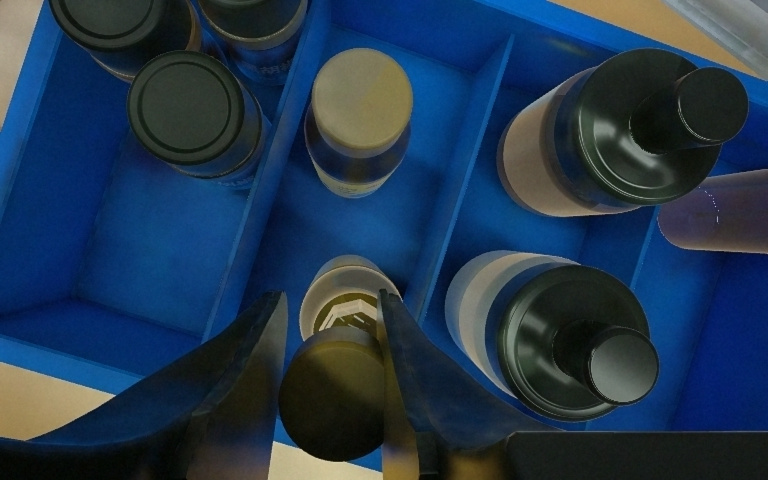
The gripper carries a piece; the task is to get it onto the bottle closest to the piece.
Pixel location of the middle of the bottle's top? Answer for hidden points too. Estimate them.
[356, 345]
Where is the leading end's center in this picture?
[341, 378]
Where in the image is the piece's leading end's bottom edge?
[341, 431]
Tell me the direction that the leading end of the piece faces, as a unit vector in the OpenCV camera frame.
[-0.05, -0.03, 1.00]
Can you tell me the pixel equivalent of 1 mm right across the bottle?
3.7
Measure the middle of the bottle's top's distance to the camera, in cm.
15.3 cm
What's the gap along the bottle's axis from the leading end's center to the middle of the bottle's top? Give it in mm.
Unclear when looking along the axis: roughly 1 to 17 mm. A look from the side would settle it.
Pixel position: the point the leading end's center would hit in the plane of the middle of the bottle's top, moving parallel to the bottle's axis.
[341, 369]
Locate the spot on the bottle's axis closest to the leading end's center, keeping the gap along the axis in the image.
[357, 353]
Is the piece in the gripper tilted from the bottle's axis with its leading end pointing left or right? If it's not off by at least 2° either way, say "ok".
ok
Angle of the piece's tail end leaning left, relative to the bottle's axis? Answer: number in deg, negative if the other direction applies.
1
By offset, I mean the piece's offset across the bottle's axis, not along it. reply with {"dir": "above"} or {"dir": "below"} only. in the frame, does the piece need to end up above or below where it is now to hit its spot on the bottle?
{"dir": "above"}
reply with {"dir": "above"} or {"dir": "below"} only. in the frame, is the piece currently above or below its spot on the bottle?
{"dir": "below"}
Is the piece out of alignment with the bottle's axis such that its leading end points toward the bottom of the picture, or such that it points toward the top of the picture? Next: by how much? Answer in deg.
1° up
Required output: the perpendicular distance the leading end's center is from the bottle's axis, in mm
7.6
